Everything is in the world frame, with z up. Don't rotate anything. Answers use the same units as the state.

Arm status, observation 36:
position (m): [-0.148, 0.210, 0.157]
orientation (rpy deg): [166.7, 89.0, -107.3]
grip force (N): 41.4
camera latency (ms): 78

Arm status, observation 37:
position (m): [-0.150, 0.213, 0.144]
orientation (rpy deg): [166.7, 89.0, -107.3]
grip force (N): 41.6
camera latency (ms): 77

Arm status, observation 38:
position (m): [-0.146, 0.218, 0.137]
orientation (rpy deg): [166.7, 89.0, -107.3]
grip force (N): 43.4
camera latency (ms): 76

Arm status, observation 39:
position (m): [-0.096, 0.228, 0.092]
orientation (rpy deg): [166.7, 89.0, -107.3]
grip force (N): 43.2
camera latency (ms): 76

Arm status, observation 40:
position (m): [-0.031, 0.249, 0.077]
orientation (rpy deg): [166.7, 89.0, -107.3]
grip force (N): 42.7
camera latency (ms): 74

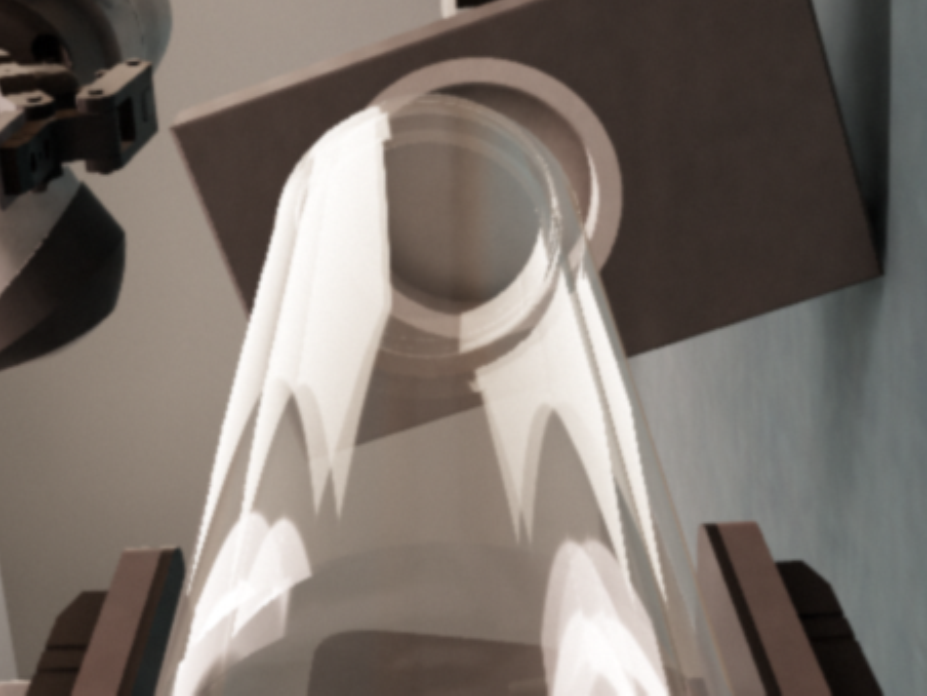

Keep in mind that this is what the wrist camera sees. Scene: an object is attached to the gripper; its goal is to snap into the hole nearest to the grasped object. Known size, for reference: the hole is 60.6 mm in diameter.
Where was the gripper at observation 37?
[-0.150, 0.213, 0.144]
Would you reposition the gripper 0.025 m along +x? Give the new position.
[-0.006, 0.249, 0.077]
